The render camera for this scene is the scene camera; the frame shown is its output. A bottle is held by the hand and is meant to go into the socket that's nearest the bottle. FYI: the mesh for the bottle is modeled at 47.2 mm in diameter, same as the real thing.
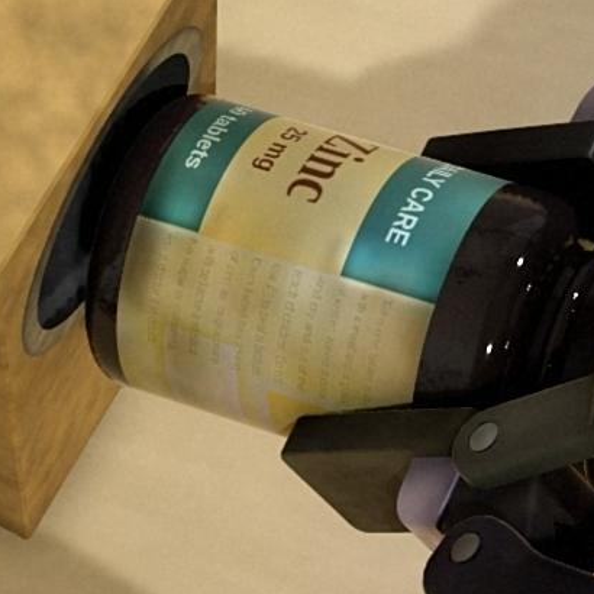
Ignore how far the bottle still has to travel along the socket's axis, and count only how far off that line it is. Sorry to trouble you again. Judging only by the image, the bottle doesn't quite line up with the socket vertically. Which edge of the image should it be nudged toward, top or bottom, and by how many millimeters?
Top, 4 mm
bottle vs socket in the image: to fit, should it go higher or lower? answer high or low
high
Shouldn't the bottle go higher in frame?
Yes
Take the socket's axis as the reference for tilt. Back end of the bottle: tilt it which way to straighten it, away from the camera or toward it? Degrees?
Away from the camera, 9.7°
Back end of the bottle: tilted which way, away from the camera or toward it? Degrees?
Toward the camera, 9.7°
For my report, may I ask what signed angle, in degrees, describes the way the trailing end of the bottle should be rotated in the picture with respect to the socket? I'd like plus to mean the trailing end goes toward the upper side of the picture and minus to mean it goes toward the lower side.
-9.5°
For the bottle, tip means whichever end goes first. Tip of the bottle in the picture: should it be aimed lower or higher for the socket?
higher
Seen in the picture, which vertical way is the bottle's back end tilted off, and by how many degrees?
Up, 9.5°
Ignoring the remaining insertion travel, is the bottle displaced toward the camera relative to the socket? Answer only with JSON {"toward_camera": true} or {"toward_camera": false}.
{"toward_camera": false}
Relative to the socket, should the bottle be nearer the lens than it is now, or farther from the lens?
Nearer
